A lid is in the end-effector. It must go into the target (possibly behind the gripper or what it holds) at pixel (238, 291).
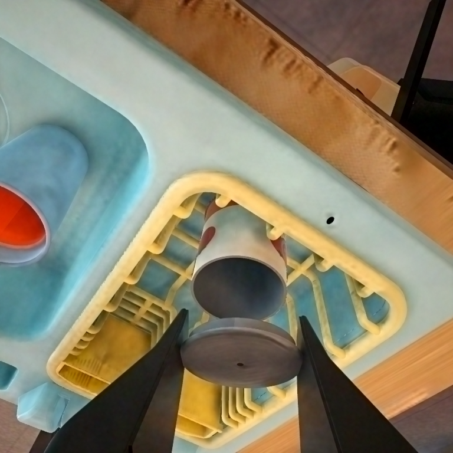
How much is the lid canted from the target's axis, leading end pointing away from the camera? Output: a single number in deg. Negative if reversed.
-10

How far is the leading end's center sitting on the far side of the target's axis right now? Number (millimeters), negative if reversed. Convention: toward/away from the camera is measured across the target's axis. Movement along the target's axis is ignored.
-7

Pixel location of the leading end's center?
[241, 345]

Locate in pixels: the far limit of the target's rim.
[236, 322]

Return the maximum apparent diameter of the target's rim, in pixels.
91

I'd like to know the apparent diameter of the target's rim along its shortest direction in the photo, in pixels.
65

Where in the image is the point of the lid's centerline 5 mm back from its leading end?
[240, 357]

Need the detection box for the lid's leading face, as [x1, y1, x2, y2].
[188, 316, 296, 369]

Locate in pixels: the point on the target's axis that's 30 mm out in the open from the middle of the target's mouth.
[233, 344]

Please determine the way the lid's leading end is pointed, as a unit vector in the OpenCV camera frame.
[0.08, -0.73, 0.68]

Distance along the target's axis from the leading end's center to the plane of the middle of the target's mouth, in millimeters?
35 mm

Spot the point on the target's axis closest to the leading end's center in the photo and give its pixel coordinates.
[232, 355]

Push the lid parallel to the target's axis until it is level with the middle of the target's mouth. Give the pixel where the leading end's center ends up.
[245, 281]
